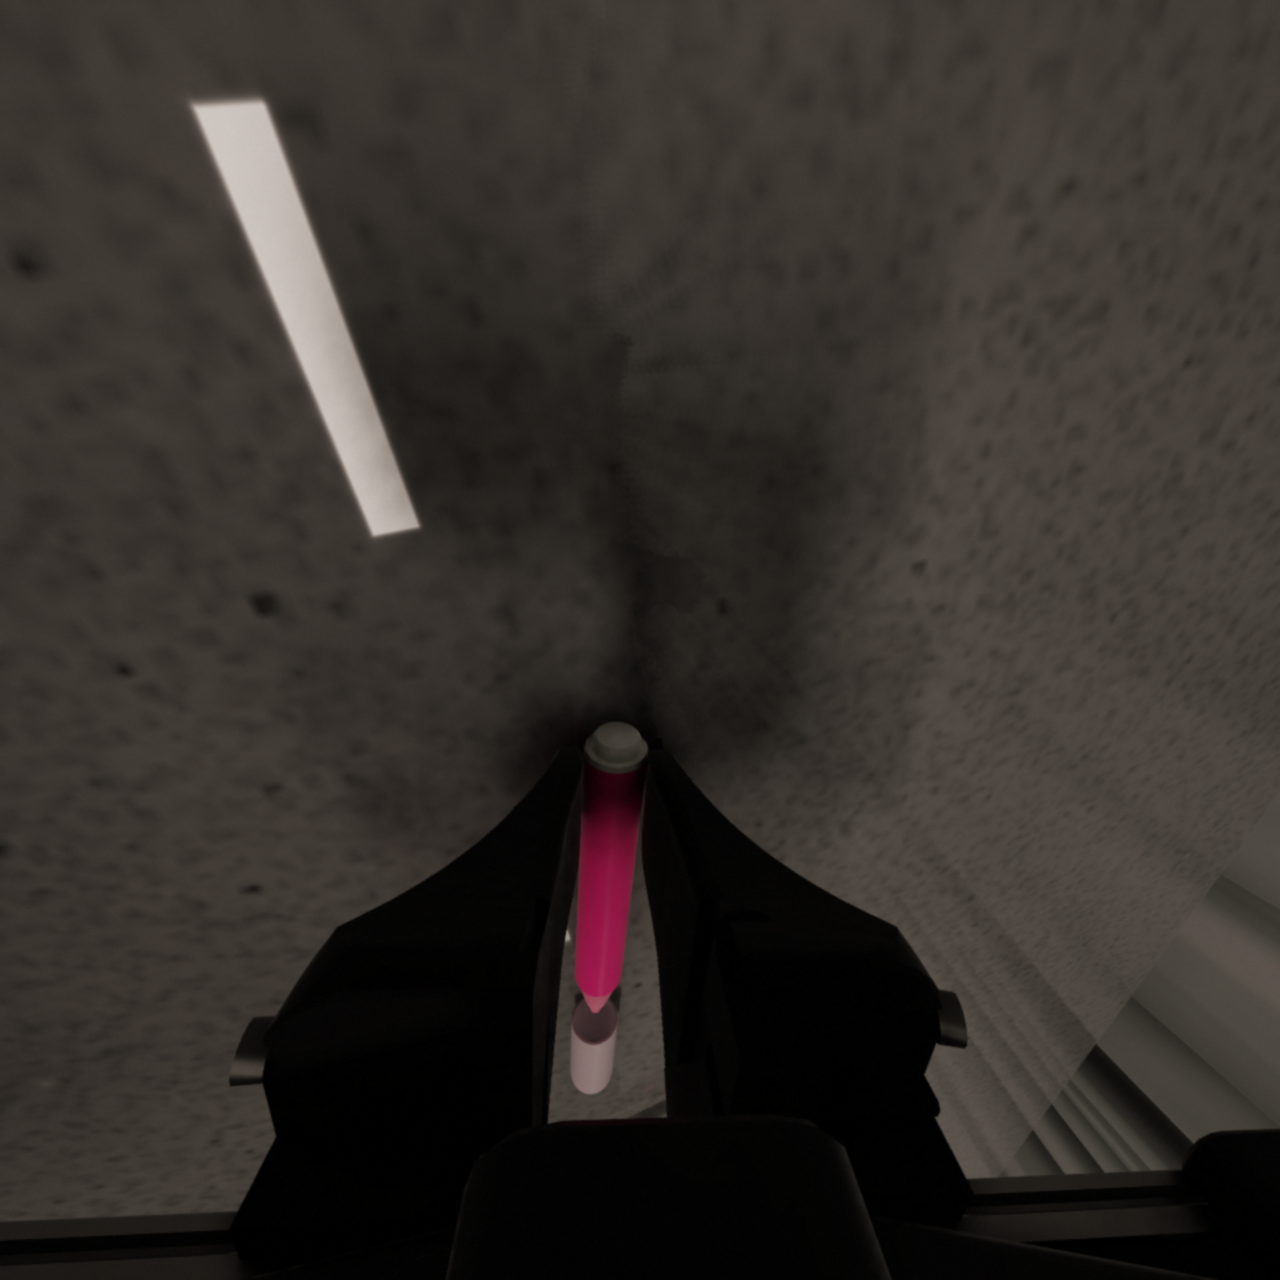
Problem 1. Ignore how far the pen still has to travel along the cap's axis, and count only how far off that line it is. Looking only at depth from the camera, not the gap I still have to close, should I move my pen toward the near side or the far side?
Toward the near side.
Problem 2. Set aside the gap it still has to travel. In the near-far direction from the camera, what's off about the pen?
It's too far from the camera.
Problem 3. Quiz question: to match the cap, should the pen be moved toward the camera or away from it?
Toward it
